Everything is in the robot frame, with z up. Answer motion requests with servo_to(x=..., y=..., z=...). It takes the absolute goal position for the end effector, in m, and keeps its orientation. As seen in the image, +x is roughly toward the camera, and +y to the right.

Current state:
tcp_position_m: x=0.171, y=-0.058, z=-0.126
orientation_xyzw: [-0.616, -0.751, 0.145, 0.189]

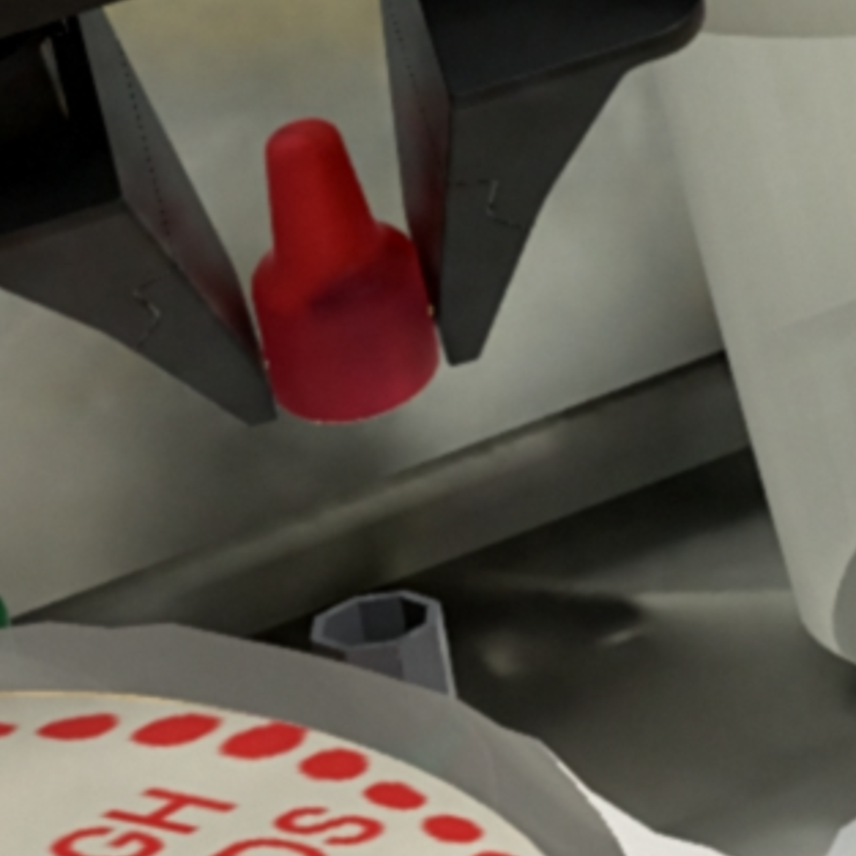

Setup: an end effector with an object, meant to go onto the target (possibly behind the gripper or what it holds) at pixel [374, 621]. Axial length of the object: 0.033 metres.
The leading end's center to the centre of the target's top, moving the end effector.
servo_to(x=0.164, y=-0.062, z=-0.161)

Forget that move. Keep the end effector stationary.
servo_to(x=0.171, y=-0.058, z=-0.126)

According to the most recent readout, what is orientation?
[-0.616, -0.751, 0.145, 0.189]
